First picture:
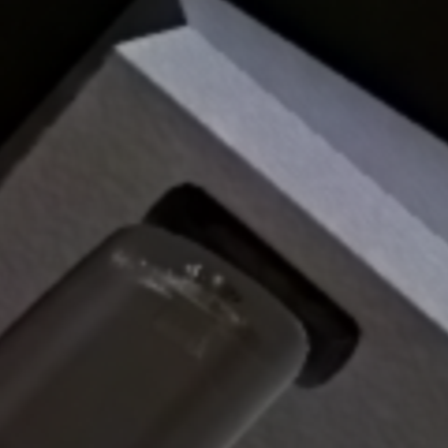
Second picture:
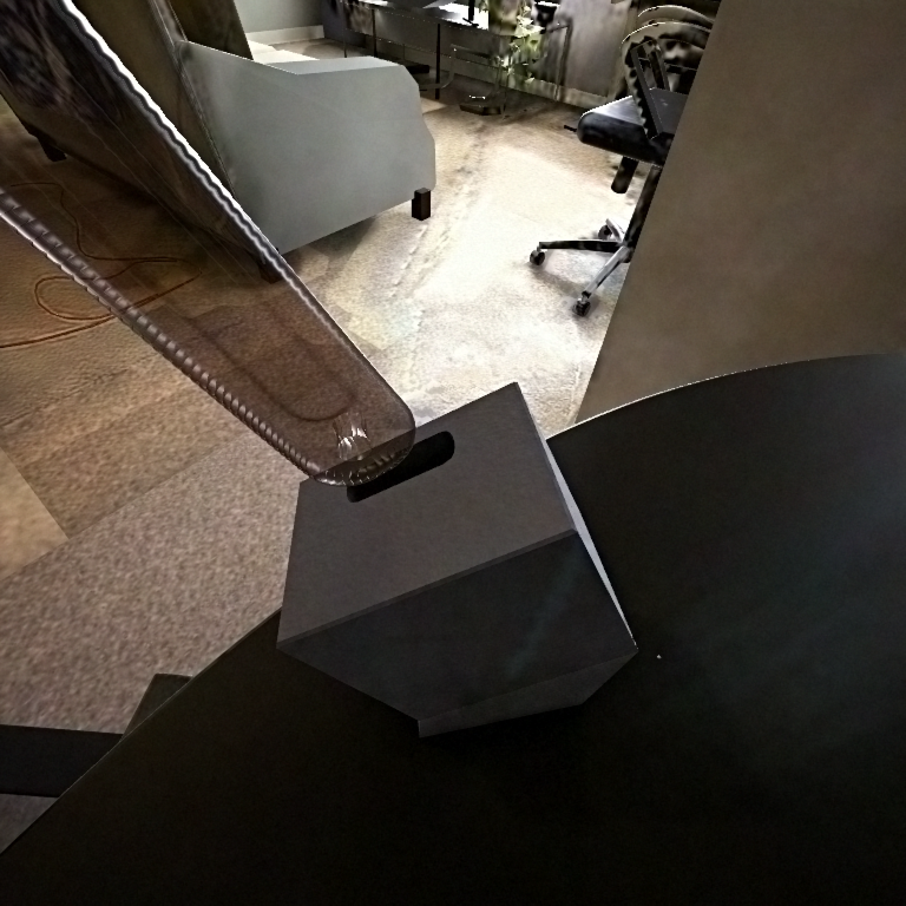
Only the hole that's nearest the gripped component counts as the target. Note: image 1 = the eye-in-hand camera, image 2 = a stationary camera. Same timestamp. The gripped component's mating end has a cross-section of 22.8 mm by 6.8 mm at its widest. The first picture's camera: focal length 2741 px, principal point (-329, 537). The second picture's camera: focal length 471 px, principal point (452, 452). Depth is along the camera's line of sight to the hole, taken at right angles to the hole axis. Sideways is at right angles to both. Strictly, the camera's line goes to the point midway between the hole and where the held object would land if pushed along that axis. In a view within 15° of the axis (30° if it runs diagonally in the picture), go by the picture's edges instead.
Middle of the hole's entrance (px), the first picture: (247, 286)
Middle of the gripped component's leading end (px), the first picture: (220, 289)
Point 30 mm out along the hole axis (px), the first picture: (204, 328)
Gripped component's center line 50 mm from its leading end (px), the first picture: (98, 410)
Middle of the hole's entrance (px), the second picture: (398, 466)
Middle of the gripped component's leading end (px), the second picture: (383, 465)
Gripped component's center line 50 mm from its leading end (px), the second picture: (165, 248)
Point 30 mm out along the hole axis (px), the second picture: (304, 355)
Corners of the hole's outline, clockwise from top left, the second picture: (347, 474), (451, 426), (457, 457), (345, 507)
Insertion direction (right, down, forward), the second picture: [0.43, 0.62, 0.66]
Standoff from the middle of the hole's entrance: 3.1 mm
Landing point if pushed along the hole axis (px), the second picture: (391, 475)
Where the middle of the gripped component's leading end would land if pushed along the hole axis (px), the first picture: (224, 285)
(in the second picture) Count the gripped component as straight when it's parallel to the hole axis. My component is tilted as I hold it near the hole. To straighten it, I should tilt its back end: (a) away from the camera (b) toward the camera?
a
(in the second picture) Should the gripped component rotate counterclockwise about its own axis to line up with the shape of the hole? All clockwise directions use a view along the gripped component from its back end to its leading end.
No
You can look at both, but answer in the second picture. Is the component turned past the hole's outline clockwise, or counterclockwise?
counterclockwise
